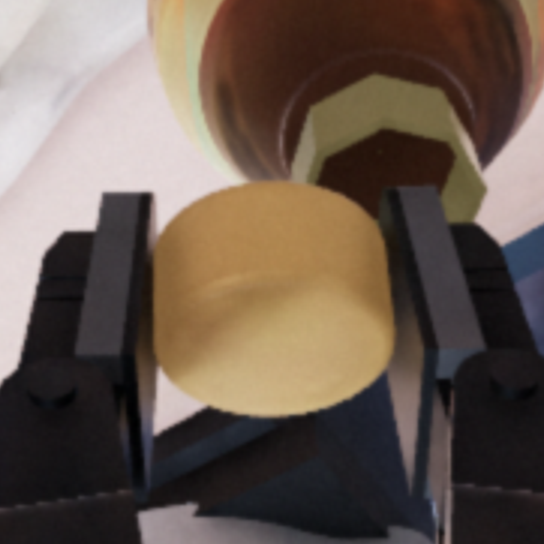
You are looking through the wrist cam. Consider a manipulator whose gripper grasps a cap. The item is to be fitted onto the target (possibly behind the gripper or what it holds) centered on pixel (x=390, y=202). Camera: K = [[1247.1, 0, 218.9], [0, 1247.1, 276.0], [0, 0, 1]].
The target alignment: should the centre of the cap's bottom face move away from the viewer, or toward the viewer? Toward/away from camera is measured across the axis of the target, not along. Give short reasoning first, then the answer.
Leading end at (268, 255), target at (390, 202)
Gap along the axis ≈ 5.1 mm
Pushed straight on, it lands at (267, 235)
Its miss has a component of 16.7 px away from the viewer
Scale that way ≈ 6.25 px/mm
Offset = 16.7 / 6.25 = 2.7 mm
Final answer: Toward

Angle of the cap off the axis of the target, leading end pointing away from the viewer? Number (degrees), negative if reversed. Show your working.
If it were straight, the cap would be seen about 34° from end-on
It's seen about 50° from end-on
Its rear end leans 50 - 34 = 16° away from the viewer, so its leading end points toward the viewer
Final answer: -16

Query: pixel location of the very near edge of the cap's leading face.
(252, 176)

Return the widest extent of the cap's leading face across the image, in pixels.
232

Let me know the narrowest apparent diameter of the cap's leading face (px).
149

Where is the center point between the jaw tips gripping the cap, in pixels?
(270, 274)

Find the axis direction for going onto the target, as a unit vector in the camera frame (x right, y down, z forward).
[0.01, -0.57, 0.82]

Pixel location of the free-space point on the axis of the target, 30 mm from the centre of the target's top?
(418, 338)

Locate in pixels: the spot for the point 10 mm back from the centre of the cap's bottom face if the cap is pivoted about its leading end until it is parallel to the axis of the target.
(270, 299)
